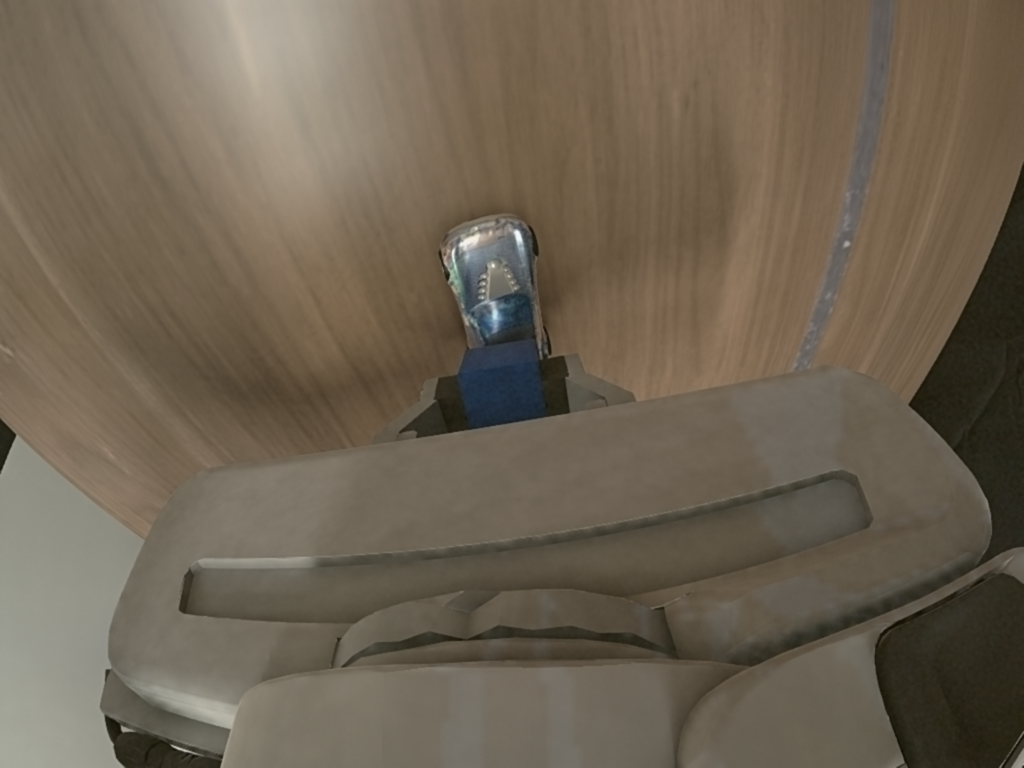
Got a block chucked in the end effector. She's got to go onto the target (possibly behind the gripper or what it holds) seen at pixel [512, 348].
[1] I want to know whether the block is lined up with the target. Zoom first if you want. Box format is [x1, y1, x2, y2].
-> [430, 280, 600, 450]
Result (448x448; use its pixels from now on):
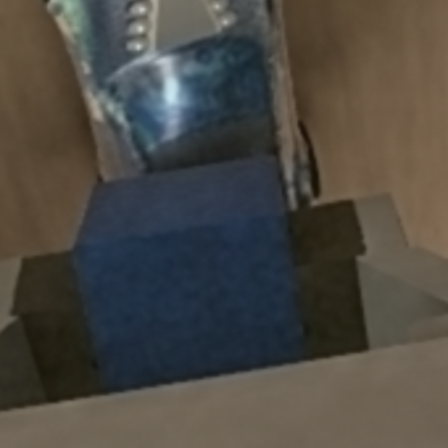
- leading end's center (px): [198, 253]
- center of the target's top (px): [218, 181]
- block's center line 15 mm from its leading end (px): [196, 296]
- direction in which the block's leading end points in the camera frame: [0.01, -0.37, 0.93]
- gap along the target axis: 10 mm
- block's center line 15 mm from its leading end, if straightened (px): [228, 333]
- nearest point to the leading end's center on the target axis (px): [237, 227]
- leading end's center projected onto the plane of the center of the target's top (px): [181, 207]
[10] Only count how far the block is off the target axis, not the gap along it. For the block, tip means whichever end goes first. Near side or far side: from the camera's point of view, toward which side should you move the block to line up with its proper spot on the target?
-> Near side
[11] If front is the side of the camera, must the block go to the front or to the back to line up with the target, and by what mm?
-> To the front, 2 mm.
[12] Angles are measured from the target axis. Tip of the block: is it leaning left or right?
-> Right.
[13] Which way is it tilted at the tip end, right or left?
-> right
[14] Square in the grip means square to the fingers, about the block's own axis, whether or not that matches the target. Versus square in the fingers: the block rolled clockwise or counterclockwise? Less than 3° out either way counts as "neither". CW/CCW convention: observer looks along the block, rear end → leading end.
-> neither
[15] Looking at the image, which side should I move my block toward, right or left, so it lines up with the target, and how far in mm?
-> Right, 6 mm
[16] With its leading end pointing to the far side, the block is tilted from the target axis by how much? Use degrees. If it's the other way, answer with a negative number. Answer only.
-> 27
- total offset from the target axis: 6 mm
